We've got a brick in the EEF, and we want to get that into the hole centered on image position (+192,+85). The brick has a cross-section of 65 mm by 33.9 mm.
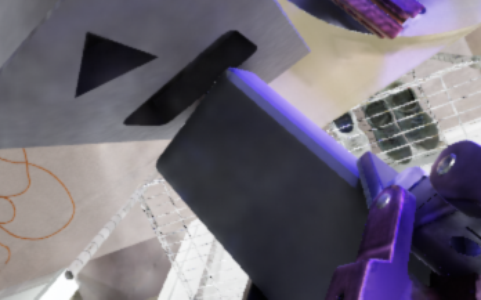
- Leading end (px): (200, 114)
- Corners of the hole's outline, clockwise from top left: (118, 125), (231, 26), (260, 48), (165, 125)
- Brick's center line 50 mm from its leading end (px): (275, 187)
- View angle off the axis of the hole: 67°
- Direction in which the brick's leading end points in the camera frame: [-0.69, -0.62, 0.37]
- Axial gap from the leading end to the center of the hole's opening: 8.4 mm
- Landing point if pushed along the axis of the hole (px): (193, 101)
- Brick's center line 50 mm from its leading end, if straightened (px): (253, 205)

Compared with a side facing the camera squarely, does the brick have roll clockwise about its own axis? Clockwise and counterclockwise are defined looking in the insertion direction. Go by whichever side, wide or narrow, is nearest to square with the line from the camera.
No

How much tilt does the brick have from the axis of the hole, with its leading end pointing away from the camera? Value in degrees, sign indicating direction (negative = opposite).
0

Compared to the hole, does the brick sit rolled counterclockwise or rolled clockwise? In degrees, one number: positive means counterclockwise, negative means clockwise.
3

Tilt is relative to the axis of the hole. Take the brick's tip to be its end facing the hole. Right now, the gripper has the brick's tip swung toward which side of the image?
Left

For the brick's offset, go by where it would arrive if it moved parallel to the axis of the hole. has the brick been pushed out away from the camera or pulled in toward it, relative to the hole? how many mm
pushed out away from the camera, 19.3 mm

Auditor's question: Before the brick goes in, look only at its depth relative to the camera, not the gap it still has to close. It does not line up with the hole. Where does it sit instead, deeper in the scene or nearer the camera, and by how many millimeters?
Deeper in the scene, 19.3 mm
